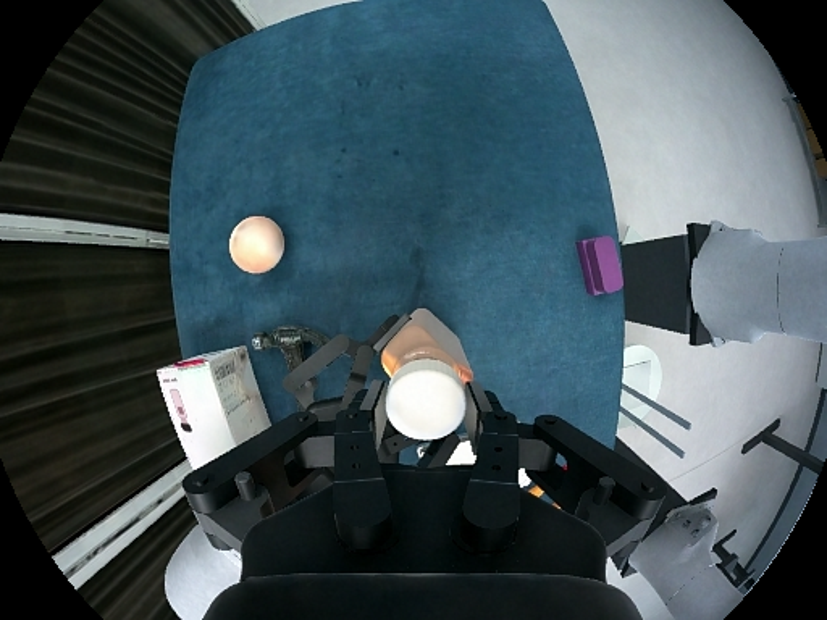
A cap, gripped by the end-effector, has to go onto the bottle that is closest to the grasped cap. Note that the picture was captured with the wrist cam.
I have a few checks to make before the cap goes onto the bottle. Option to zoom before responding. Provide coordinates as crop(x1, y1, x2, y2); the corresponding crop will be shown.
crop(320, 290, 490, 460)
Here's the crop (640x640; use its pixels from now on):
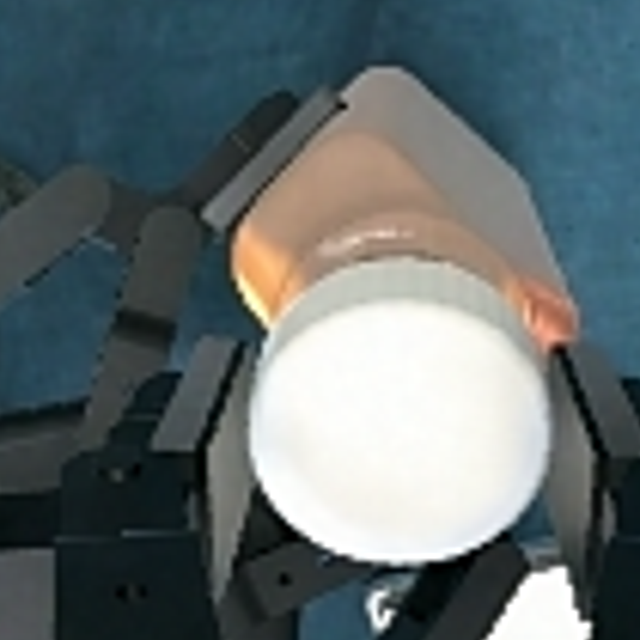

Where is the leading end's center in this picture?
[401, 389]

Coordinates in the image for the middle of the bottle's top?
[401, 362]

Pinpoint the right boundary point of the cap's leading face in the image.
[545, 396]

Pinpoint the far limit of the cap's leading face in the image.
[391, 507]

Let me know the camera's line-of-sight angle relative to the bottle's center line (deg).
20

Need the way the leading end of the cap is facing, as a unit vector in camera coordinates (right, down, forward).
[0.04, -0.23, 0.97]

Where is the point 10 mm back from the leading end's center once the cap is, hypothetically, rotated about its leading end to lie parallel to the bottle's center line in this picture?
[399, 416]

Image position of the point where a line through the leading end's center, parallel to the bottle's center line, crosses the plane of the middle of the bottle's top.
[403, 364]

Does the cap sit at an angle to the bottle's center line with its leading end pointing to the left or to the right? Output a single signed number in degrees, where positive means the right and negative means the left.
-2

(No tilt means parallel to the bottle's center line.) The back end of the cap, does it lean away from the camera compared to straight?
Yes

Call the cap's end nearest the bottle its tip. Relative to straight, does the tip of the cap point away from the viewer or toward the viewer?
toward

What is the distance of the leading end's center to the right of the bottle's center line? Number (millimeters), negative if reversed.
0
